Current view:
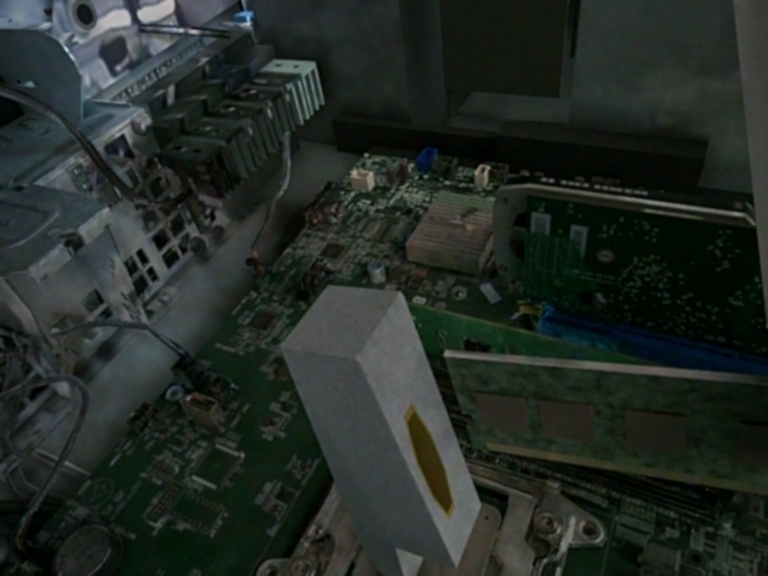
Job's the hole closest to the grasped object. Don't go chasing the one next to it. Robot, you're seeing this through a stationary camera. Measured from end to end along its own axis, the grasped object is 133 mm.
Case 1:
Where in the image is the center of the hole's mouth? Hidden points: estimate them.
[431, 466]
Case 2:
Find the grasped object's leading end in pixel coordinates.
[460, 402]
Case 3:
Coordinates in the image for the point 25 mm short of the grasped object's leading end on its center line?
[579, 417]
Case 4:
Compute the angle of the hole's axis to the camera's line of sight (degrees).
65°
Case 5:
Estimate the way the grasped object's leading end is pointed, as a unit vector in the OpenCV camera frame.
[-0.89, -0.03, 0.46]
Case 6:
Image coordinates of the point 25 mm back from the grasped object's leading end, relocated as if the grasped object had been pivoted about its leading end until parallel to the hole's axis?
[577, 425]
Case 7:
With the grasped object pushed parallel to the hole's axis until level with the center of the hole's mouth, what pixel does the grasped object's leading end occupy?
[435, 397]
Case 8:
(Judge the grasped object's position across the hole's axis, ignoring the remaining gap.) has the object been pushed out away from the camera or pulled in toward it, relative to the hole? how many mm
pulled in toward the camera, 5.3 mm
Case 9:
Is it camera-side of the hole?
Yes.
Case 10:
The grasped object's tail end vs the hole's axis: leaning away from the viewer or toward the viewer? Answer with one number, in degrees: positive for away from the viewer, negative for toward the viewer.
4
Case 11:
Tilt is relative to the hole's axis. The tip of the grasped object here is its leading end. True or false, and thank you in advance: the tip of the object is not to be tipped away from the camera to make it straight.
False
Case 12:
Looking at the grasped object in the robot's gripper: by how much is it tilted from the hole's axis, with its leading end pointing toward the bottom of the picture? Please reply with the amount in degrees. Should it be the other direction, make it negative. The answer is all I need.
4
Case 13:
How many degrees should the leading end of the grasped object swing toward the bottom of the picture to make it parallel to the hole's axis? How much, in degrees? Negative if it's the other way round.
-4
